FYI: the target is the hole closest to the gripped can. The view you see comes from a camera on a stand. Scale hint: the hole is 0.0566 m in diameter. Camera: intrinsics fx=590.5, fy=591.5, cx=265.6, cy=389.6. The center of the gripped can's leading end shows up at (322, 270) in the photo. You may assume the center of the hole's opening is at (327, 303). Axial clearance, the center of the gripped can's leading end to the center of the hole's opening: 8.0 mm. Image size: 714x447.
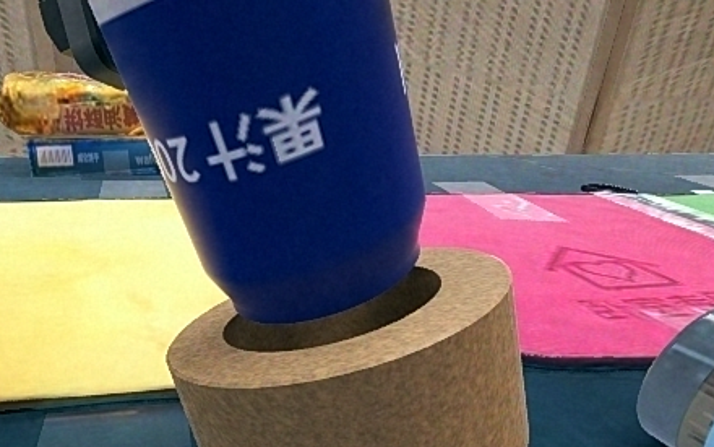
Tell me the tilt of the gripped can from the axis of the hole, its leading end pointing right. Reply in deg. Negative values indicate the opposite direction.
3
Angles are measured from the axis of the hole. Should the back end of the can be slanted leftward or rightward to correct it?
It should be slanted rightward.
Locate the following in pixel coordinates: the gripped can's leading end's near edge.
(334, 314)
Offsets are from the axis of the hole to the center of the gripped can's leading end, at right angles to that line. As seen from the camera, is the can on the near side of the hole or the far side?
far
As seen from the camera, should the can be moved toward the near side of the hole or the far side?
near
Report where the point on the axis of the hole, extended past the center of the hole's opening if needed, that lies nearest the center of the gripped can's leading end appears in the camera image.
(320, 273)
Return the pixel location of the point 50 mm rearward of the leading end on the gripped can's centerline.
(258, 58)
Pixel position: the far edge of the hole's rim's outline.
(321, 275)
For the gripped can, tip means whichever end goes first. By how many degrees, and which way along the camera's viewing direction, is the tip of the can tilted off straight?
9° away from the camera
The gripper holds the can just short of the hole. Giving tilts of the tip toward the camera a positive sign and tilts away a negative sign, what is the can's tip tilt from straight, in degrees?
-9°
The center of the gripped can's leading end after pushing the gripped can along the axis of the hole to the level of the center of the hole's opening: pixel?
(329, 300)
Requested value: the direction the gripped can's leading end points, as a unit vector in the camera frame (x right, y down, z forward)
[0.32, 0.78, 0.54]
